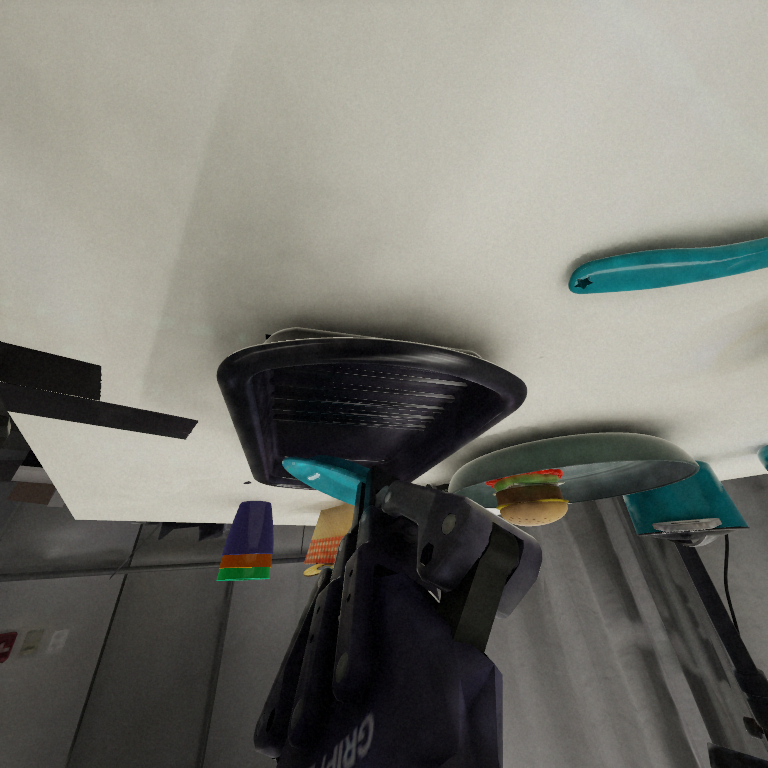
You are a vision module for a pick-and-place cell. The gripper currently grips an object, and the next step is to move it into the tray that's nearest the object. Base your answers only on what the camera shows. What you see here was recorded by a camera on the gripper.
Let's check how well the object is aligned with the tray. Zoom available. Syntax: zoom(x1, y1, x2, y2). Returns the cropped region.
zoom(150, 180, 620, 650)
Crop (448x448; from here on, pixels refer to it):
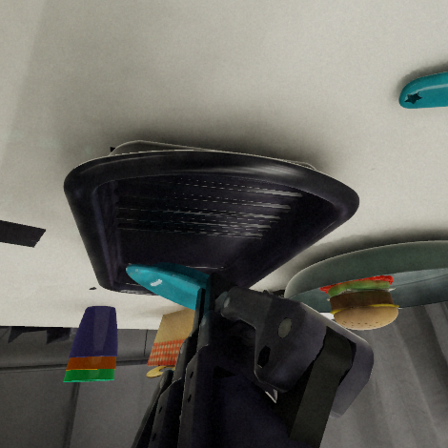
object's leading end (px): x=194, y=281
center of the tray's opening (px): x=194, y=262
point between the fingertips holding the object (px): x=218, y=288
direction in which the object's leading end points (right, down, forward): [0.32, -0.79, 0.52]
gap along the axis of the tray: 14.7 mm
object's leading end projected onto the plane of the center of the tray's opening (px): x=194, y=262
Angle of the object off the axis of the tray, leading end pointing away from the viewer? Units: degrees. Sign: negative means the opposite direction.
+1
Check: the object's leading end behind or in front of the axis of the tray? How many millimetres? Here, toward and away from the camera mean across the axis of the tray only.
Can't tell exactly from this view: somewhere between 2.0 mm in front and 9.0 mm behind. A closer look or another angle would help.
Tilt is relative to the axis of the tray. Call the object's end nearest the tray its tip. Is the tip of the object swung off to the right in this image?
Yes.
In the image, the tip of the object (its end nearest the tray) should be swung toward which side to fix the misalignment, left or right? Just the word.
left
